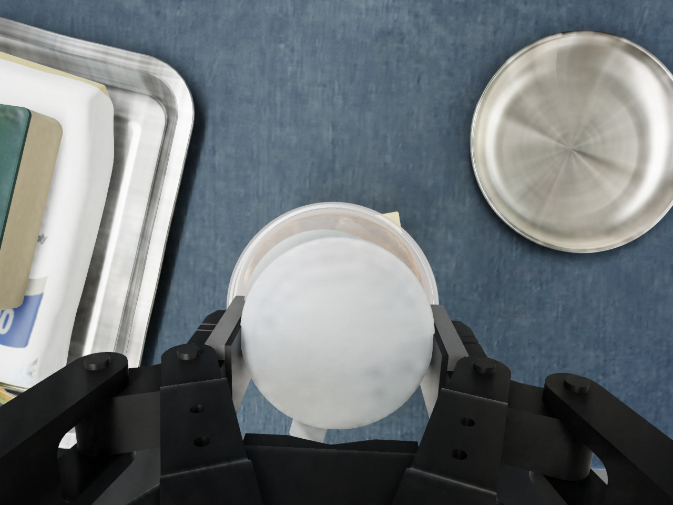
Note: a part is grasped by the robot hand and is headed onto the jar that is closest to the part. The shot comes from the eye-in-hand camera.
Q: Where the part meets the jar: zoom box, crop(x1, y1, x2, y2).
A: crop(150, 90, 520, 460)
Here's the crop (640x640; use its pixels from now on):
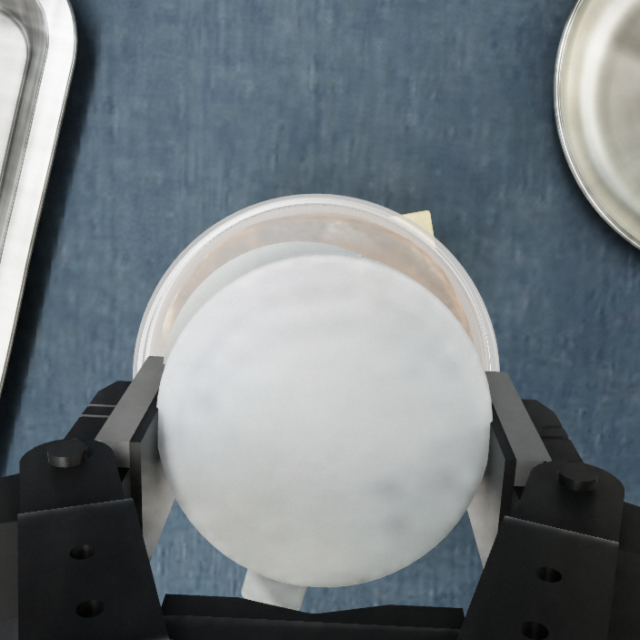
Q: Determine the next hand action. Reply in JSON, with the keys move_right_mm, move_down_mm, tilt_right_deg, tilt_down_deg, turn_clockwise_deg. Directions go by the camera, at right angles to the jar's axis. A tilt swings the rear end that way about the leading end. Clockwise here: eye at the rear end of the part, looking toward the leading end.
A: {"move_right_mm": -4.2, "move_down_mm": -3.8, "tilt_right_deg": 0, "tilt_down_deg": -3, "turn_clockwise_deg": 0}
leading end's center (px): (324, 409)
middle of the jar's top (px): (300, 380)
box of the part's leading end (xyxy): [168, 253, 481, 562]
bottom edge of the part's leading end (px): (324, 563)
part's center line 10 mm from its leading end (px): (323, 424)
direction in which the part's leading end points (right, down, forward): [0.01, -0.07, 1.00]
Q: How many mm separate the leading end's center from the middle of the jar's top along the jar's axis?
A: Unclear from nearly end-on: about 0 to 15 mm. A side view would settle it.
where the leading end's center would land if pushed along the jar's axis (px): (324, 402)
